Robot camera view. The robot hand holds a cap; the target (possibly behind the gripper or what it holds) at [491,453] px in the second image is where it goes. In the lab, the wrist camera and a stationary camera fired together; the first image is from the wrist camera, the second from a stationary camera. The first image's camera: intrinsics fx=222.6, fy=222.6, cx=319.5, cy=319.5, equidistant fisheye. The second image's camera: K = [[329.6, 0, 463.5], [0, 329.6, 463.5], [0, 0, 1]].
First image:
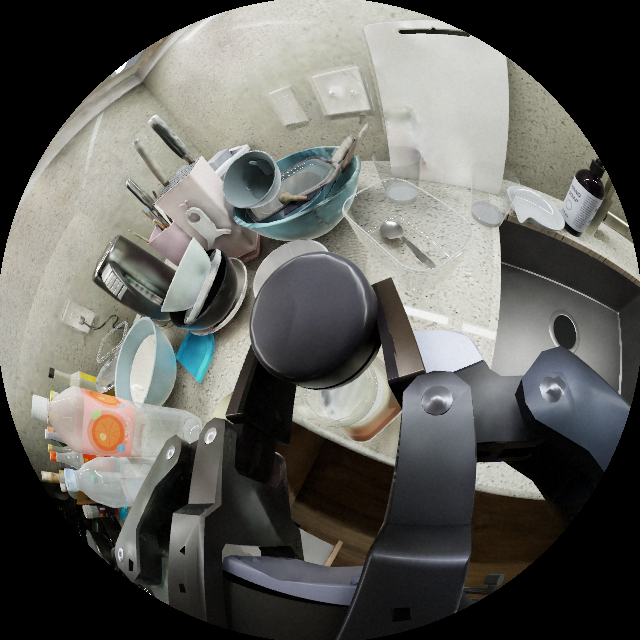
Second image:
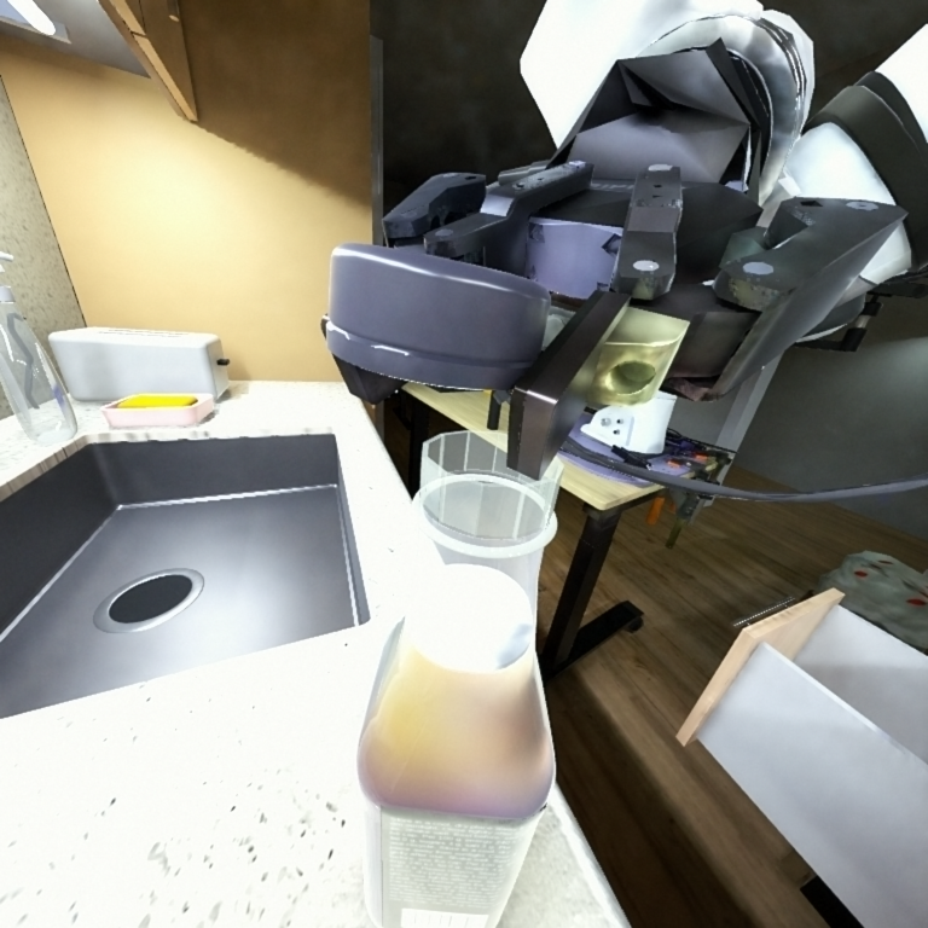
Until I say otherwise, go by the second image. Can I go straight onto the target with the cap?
No. Swing the cap's rear end 5 degrees to the left and 4 degrees further from the camera, pivoting on its leading end. Move the cap 14.1 mm to the right and 7.5 mm further from the camera. Then slide it straight on.
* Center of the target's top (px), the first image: (327, 382)
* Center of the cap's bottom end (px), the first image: (323, 327)
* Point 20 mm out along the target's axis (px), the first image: (308, 374)
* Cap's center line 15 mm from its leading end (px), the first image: (300, 308)
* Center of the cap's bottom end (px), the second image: (437, 358)
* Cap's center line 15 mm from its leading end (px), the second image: (448, 272)
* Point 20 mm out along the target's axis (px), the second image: (503, 371)
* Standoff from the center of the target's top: 22.1 mm
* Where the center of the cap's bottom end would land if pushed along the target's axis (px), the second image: (430, 460)
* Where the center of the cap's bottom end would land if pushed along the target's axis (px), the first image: (340, 345)
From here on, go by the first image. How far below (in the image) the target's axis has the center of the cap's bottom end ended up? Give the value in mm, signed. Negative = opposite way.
-14.9
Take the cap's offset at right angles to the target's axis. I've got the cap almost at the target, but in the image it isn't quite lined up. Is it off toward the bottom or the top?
top
